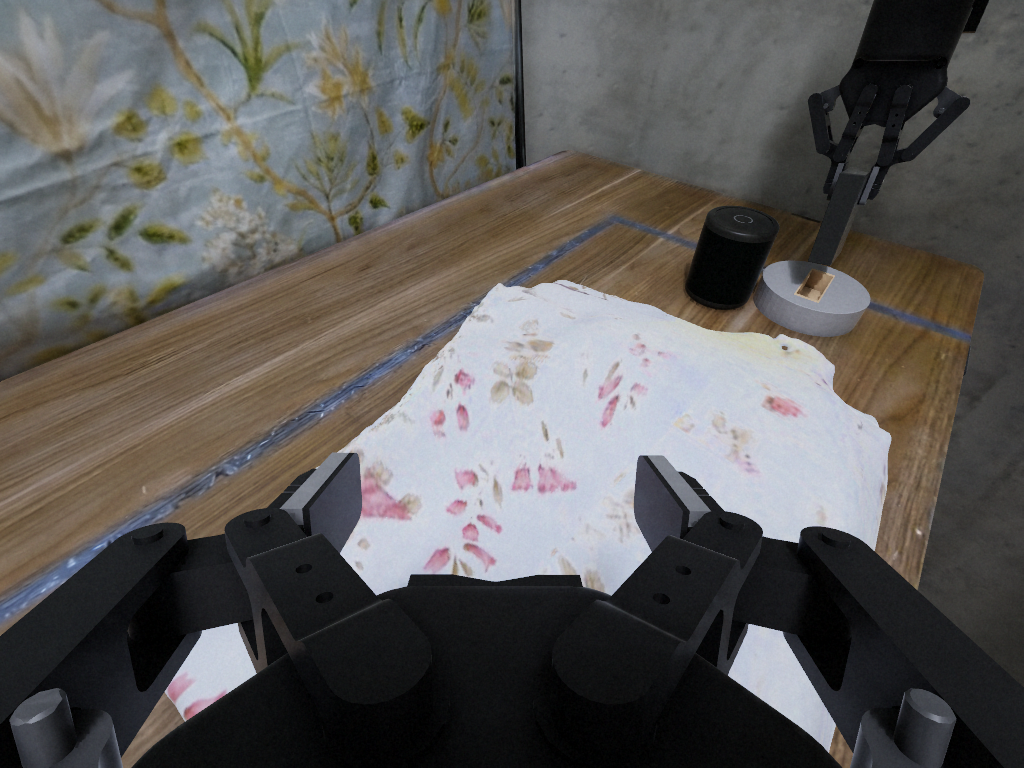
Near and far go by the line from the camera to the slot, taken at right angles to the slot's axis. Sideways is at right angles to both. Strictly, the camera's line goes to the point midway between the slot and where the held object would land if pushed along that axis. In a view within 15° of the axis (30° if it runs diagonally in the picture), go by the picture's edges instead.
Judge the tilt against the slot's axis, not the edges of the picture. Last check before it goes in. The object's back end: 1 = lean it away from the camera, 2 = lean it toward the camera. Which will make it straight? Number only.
2

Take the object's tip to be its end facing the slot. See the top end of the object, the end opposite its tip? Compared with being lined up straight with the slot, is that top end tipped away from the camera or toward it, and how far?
Away from the camera, 9.6 degrees.

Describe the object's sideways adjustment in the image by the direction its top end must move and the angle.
Right, 6.8°

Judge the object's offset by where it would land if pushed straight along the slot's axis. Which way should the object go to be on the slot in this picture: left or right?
right

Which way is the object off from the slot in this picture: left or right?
left

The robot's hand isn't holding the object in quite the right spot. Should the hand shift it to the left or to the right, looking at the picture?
It should shift it to the right.
